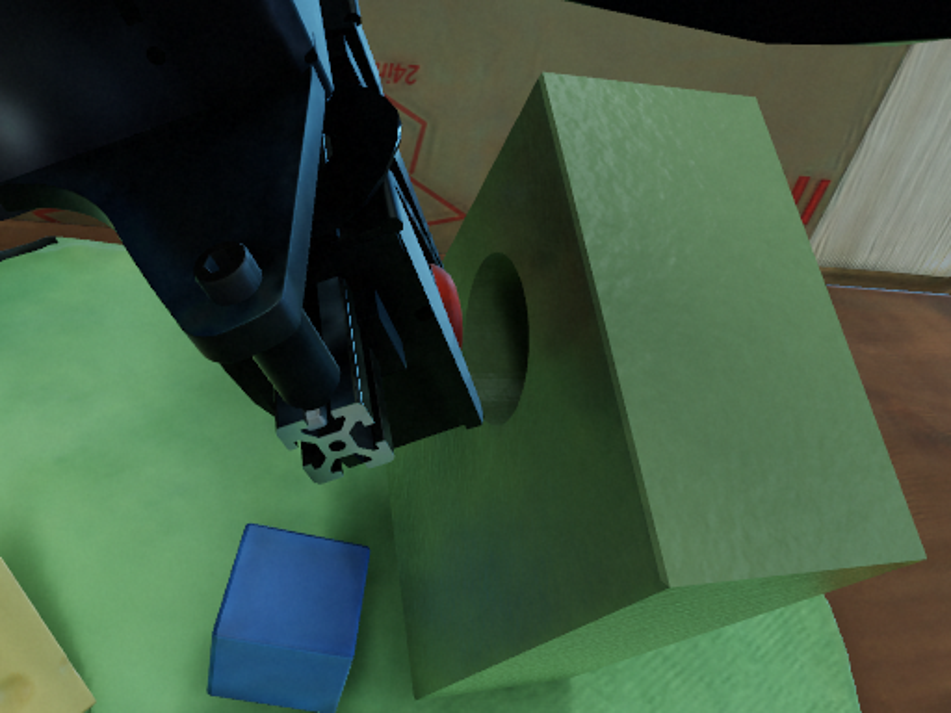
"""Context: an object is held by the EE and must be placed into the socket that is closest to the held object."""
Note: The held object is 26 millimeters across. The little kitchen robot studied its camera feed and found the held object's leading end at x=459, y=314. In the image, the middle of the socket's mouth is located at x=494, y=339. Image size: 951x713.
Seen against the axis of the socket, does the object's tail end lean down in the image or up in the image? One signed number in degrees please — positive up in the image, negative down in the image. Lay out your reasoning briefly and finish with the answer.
Leading end at x=459, y=314
10 mm back along its center line: x=401, y=322
If it were straight, that would be at x=402, y=313
The difference has a component of 8.4 px down in the image
At about 6.0 px/mm, that's 8.4 / 6.0 = 1.4 mm
Its tail end leans asin(1.4 / 10) = 8° that way, so its leading end points up in the image
Answer: -8

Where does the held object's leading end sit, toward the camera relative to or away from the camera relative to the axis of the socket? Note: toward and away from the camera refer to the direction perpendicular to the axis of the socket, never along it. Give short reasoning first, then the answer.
Leading end at x=459, y=314, socket at x=494, y=339
Gap along the axis ≈ 9.7 mm
Pushed straight in, it lands at x=512, y=315
Its miss has a component of 18.1 px toward the camera
Scale that way ≈ 2.11 px/mm
Offset = 18.1 / 2.11 = 8.6 mm
Answer: toward

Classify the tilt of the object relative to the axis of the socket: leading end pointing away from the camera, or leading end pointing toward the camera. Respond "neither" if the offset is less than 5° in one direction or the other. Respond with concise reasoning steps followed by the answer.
Leading end at x=459, y=314
10 mm back along its center line: x=401, y=322
If it were straight, that would be at x=402, y=313
The difference has a component of 3.1 px away from the camera
At about 1.61 px/mm, that's 3.1 / 1.61 = 1.9 mm
Its tail end leans asin(1.9 / 10) = 11° that way, so its leading end points toward the camera
Answer: toward
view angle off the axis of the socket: 68°
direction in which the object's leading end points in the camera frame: [0.98, -0.14, 0.15]
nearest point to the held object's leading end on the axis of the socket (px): x=443, y=339
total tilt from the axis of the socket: 14°
